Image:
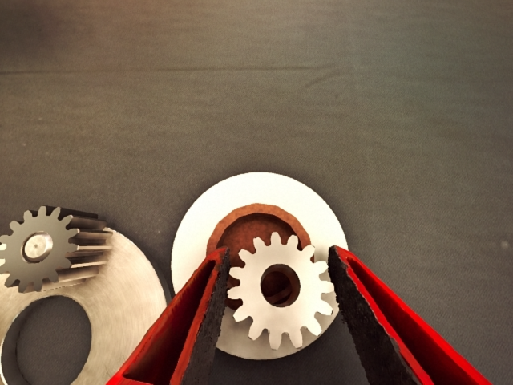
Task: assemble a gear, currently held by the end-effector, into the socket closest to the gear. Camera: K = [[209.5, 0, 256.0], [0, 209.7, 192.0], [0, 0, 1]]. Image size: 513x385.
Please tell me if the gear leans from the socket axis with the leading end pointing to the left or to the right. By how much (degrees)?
0°
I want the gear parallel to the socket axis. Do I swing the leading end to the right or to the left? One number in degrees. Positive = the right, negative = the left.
0
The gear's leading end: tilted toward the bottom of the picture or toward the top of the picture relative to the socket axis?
Down
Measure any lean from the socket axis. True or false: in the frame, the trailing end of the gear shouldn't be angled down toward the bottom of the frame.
False
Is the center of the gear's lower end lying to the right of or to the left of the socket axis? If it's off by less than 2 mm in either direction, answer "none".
Right
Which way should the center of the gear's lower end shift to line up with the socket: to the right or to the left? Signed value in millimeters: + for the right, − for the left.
-9
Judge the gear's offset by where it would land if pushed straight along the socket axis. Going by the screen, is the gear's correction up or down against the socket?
The correction is up on the screen.
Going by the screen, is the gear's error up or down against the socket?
The error is down on the screen.
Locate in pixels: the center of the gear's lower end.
(276, 287)
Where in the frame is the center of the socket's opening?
(259, 256)
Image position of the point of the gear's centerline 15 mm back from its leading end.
(278, 285)
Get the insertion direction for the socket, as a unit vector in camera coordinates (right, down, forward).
[0.03, 0.24, 0.97]
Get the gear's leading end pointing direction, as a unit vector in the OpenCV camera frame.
[0.03, 0.45, 0.89]
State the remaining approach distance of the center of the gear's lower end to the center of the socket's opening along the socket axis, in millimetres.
Hard to tell when looking along the axis: roughly 0 to 11 mm. A look from the side would help.
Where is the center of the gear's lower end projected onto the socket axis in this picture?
(259, 257)
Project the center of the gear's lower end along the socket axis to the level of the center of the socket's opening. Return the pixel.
(275, 285)
